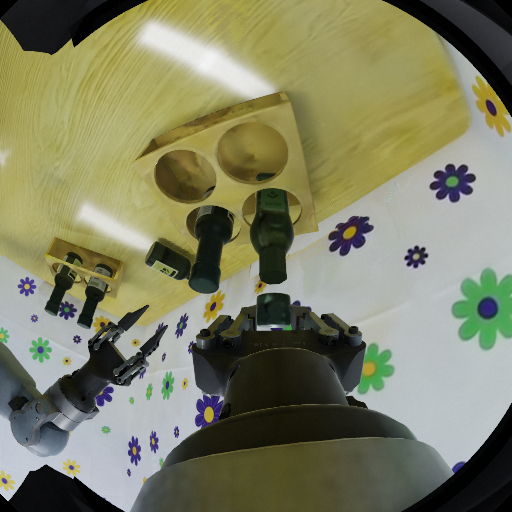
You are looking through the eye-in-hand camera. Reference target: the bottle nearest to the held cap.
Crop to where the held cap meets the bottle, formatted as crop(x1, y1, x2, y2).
crop(220, 250, 320, 350)
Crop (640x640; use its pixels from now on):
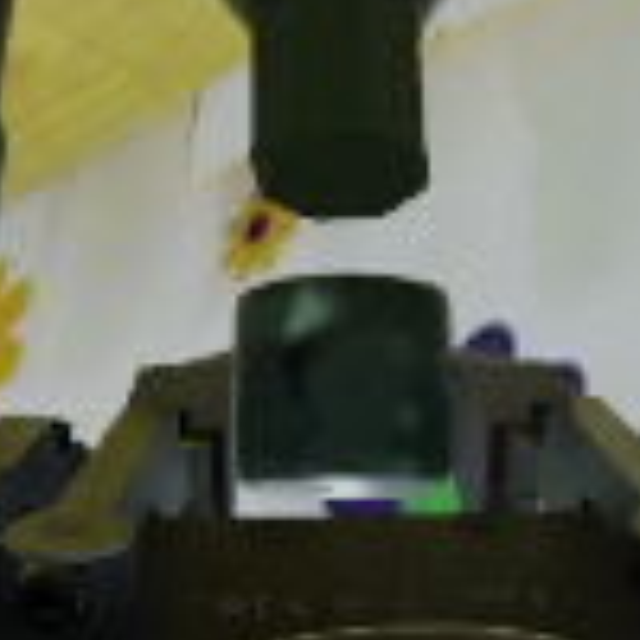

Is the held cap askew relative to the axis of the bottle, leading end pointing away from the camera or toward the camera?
Toward

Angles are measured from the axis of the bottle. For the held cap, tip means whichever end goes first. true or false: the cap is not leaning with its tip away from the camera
true

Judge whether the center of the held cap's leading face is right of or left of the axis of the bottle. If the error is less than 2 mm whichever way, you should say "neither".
neither

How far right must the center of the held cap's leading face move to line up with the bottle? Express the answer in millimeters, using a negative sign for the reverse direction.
0.3

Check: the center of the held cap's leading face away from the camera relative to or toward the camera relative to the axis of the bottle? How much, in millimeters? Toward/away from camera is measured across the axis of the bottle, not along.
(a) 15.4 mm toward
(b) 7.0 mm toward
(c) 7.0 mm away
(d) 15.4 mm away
d

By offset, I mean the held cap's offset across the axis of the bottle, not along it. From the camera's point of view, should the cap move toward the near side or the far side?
Toward the near side.
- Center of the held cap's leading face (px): [342, 294]
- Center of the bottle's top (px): [341, 174]
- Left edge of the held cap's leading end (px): [236, 295]
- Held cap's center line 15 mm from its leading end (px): [343, 395]
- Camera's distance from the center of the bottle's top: 21.9 cm
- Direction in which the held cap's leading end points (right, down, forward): [0.01, -0.92, 0.40]
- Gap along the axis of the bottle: 10.8 mm
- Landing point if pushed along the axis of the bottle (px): [341, 231]
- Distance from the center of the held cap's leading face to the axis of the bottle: 15.4 mm
